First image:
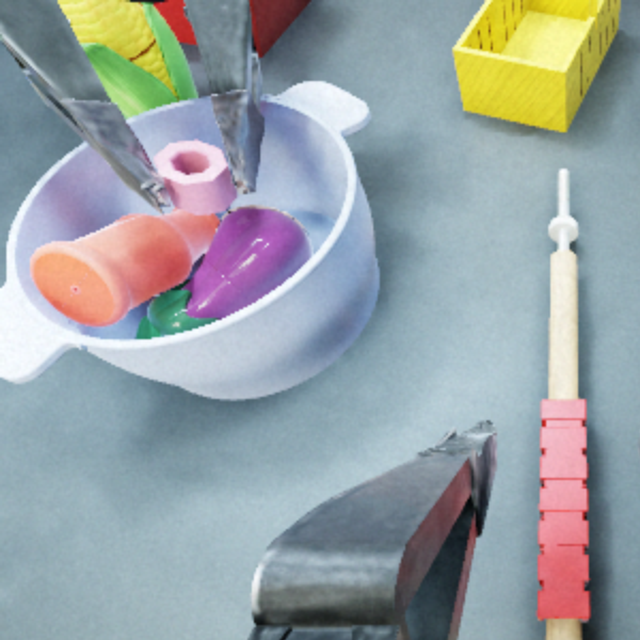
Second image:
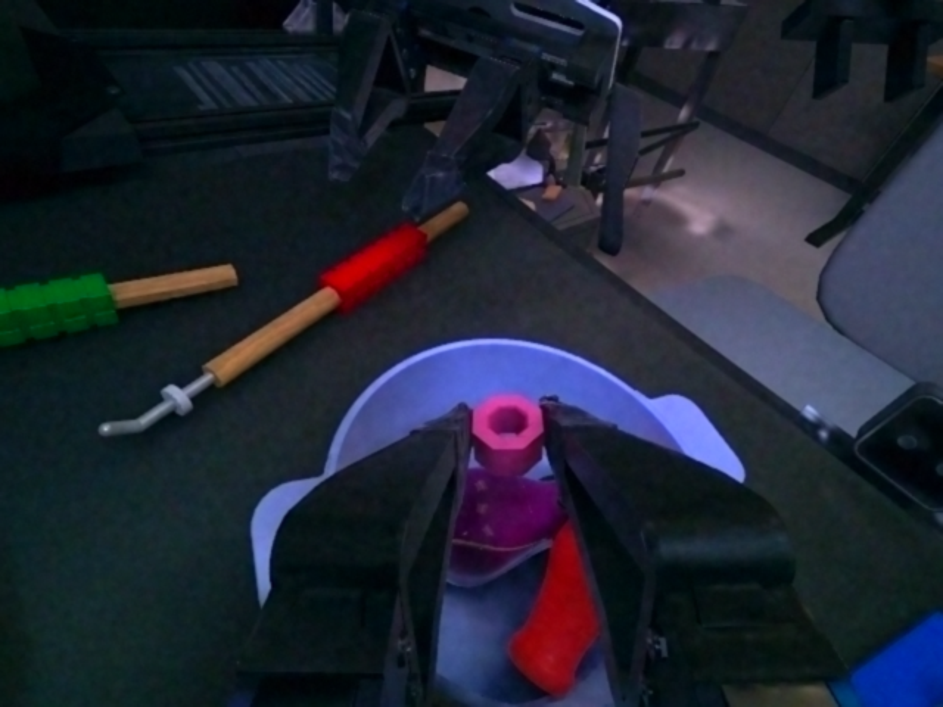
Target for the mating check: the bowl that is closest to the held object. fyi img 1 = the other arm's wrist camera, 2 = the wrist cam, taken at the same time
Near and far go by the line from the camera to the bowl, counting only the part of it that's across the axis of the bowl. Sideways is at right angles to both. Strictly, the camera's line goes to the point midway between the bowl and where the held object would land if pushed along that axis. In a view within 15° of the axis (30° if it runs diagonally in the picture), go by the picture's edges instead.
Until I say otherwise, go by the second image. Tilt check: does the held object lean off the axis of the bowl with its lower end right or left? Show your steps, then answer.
Lower end at (507, 448)
10 mm back along its center line: (507, 427)
If it were straight, that would be at (516, 429)
The difference has a component of 9.0 px left
At about 3.5 px/mm, that's 9.0 / 3.5 = 2.6 mm
Its top leans asin(2.6 / 10) = 15° that way, so its lower end points right
Final answer: right
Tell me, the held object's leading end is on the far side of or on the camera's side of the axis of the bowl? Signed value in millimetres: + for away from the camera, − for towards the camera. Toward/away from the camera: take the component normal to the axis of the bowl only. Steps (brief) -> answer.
The second image: lower end at (507, 448), bowl at (530, 478)
The first image: lower end at (203, 193), bowl at (187, 204)
Let g be the gap along the axis, d the offset away from the second image's camera, and s the offset to the right in the second image
s ≈ -9.9 mm
In the second image it looks 4.4 mm out along the axis: 0.56 g + 0.83 d + 0.05 s = 4.4
In the first image it looks 0.4 mm out along the axis: 0.82 g - 0.45 d + 0.35 s = 0.4
Solving: g = 5.8 mm, d = 2.0 mm
Final answer: 2.0
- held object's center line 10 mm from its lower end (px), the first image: (194, 169)
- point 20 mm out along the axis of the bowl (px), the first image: (147, 157)
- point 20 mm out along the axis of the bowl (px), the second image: (549, 442)
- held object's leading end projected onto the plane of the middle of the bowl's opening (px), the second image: (503, 458)
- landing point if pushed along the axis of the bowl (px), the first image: (213, 206)
